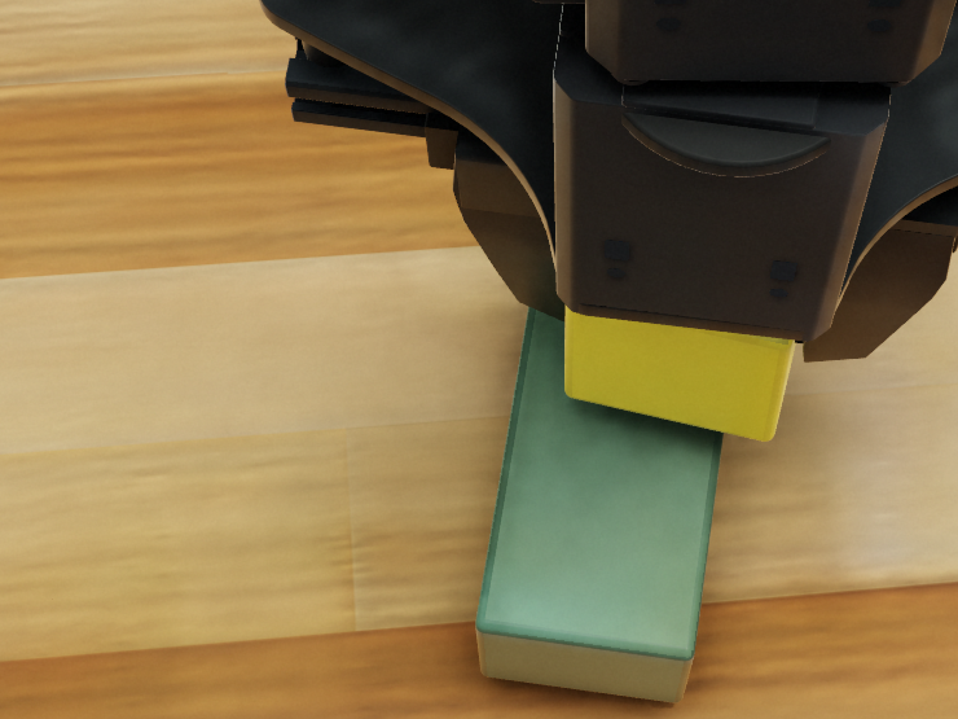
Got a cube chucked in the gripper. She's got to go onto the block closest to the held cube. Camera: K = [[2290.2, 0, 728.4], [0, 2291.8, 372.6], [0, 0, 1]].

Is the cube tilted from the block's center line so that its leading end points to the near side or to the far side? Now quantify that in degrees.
8° to the near side
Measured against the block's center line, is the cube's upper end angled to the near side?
no
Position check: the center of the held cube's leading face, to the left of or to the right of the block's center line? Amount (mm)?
8.8 mm right
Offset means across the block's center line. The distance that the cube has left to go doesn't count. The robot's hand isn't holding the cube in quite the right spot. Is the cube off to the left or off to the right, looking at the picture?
It's off to the right.
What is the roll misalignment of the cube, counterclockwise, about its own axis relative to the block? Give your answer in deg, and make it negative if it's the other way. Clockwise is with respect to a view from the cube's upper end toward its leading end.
-6
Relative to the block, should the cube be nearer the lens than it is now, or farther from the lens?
Nearer
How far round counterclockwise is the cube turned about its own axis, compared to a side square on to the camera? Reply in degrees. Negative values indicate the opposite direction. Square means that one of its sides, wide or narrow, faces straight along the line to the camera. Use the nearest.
-7
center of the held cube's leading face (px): x=691, y=330
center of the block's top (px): x=615, y=430
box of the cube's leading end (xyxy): [561, 218, 814, 447]
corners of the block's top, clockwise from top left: x=541, y=215, x=749, y=244, x=694, y=660, x=472, y=629
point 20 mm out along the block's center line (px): x=619, y=380
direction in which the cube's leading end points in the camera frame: [-0.07, 0.47, 0.88]
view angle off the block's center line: 19°
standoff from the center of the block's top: 4.3 mm
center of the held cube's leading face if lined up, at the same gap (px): x=616, y=420
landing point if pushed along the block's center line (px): x=689, y=341
